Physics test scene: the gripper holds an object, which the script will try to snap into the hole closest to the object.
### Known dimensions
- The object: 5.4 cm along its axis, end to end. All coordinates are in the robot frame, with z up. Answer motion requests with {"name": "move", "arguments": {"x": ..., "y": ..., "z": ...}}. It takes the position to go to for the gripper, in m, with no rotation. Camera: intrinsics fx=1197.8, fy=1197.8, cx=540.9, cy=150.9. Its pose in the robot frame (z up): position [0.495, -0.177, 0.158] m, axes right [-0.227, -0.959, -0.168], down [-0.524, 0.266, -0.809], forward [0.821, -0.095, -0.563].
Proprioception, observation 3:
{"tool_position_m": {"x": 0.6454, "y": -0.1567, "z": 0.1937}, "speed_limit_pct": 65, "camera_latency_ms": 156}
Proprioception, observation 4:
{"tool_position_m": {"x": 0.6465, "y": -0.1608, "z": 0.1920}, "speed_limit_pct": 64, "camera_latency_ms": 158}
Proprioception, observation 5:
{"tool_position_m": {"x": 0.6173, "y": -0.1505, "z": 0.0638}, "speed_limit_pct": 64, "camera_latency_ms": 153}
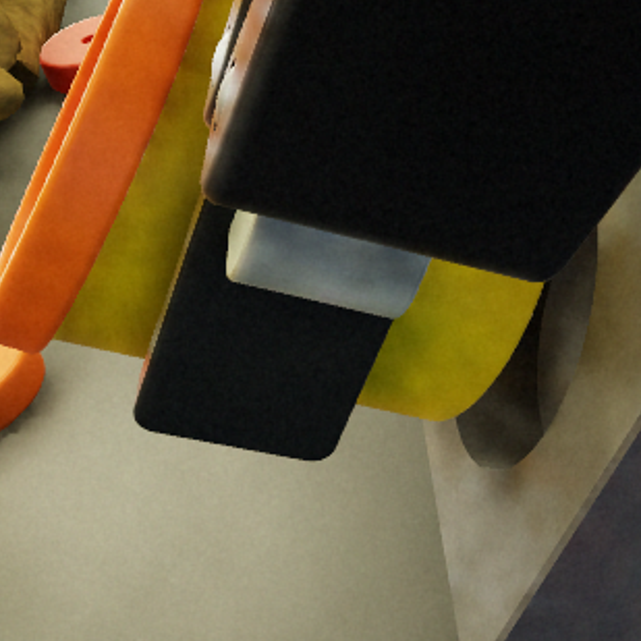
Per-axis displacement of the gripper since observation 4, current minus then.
{"x": -0.0292, "y": 0.0103, "z": -0.1282}
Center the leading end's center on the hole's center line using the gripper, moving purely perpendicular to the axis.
{"name": "move", "arguments": {"x": 0.6152, "y": -0.1500, "z": 0.0631}}
